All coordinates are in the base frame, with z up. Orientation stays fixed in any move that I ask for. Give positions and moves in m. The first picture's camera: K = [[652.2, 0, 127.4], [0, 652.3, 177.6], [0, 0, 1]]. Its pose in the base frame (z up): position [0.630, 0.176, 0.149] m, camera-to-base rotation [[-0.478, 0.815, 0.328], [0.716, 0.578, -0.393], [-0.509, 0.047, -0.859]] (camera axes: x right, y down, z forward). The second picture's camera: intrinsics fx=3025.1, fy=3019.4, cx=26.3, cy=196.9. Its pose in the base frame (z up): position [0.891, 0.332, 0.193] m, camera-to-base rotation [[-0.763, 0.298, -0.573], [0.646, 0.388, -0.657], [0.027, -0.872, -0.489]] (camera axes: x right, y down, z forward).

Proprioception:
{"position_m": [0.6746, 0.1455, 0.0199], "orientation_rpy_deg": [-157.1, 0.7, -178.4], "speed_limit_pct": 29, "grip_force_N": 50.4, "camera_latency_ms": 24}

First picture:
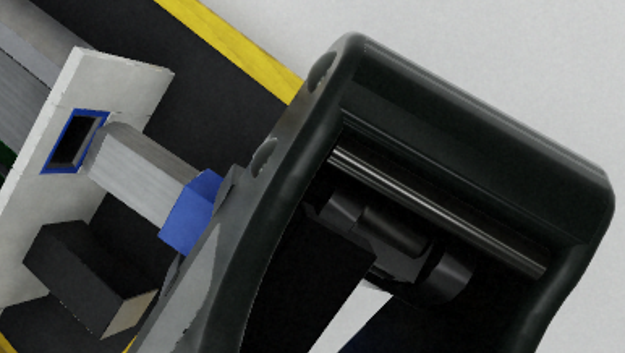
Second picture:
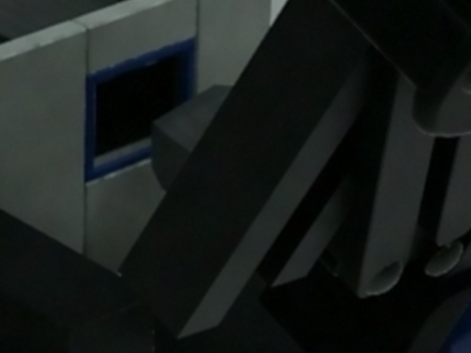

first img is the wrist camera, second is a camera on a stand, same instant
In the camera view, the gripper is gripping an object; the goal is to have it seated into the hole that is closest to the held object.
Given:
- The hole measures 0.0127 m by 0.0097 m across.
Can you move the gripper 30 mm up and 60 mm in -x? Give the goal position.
[0.6146, 0.1455, 0.0499]

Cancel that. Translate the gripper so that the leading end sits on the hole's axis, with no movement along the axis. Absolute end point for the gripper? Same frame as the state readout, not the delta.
[0.6774, 0.1455, 0.0212]
